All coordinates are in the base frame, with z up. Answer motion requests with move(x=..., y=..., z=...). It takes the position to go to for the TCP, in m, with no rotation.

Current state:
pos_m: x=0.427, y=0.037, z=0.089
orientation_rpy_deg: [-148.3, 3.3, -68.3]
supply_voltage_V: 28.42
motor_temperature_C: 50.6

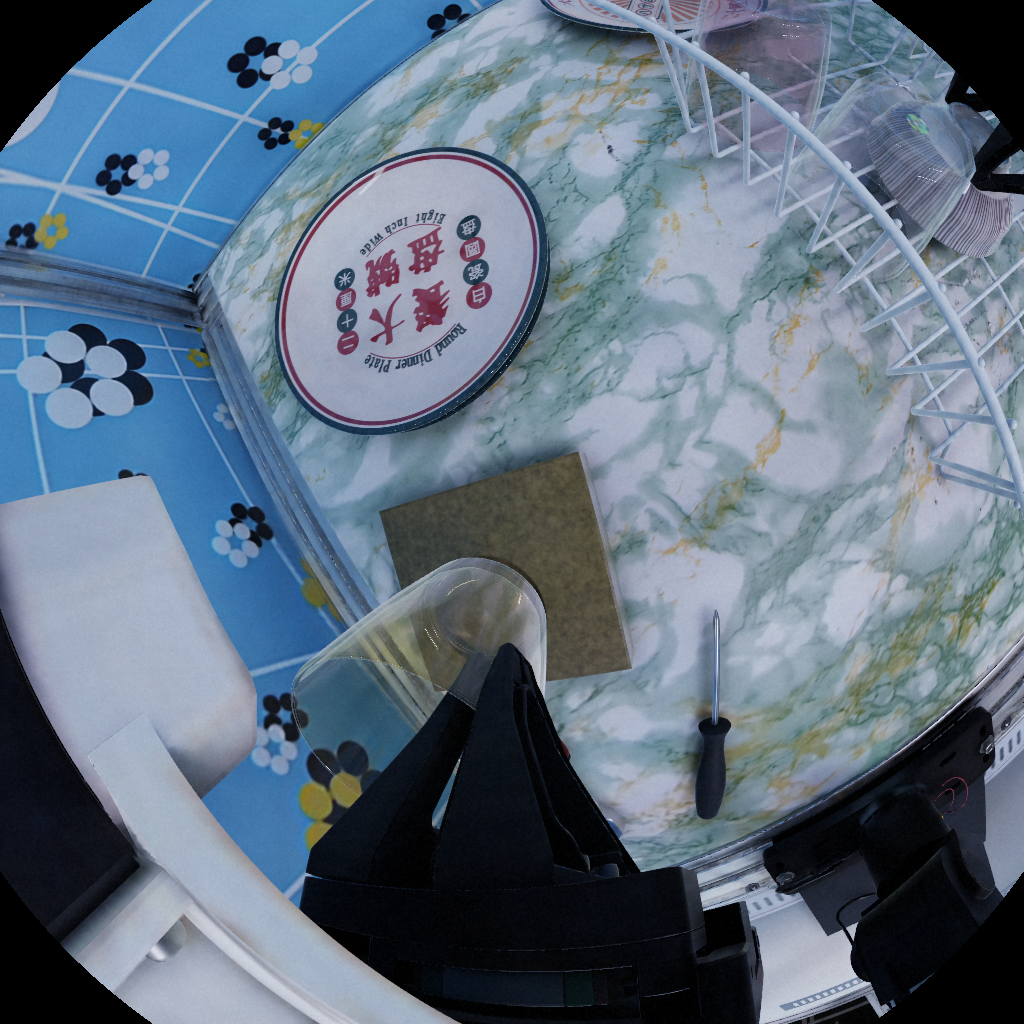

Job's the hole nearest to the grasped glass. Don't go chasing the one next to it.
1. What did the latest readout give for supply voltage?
28.42 V
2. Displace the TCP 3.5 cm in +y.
move(x=0.427, y=0.072, z=0.089)
